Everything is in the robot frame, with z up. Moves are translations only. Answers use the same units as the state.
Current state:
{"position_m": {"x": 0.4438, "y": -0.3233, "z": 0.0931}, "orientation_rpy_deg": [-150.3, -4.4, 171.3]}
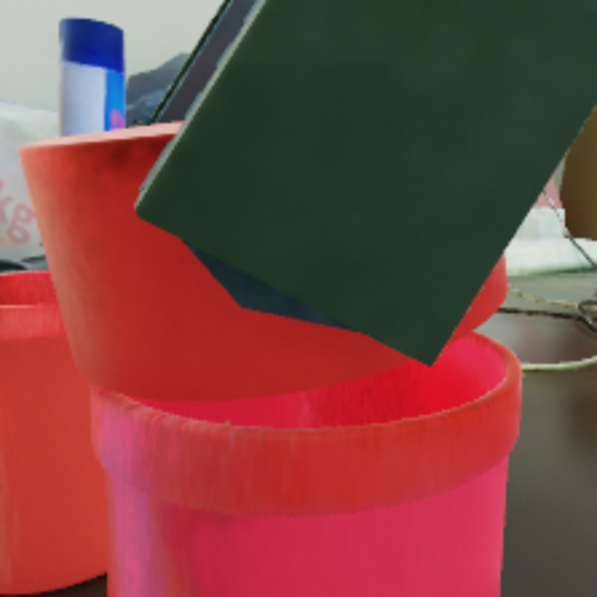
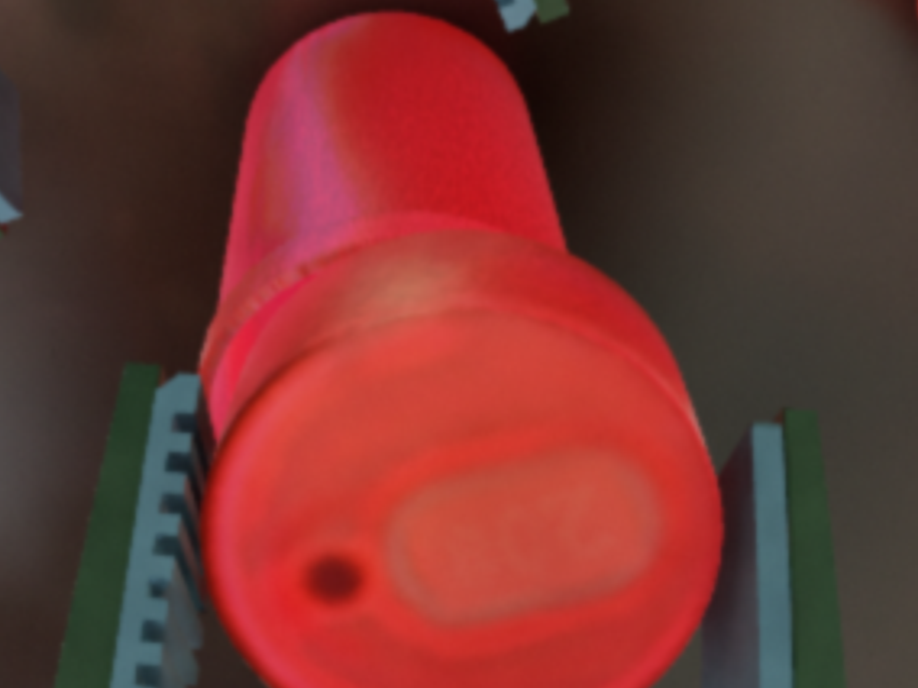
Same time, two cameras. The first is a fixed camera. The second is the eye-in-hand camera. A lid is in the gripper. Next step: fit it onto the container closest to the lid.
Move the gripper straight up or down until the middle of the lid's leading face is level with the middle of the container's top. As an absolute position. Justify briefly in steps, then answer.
Now at {"x": 0.4438, "y": -0.3233, "z": 0.0931}
Move by {"x": 0.0000, "y": 0.0000, "z": -0.0054}
x: 0.4438 + 0.0000 = 0.4438
y: -0.3233 + 0.0000 = -0.3233
z: 0.0931 - 0.0054 = 0.0877
Answer: {"x": 0.4438, "y": -0.3233, "z": 0.0877}
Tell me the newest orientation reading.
[-150.3, -4.4, 171.3]
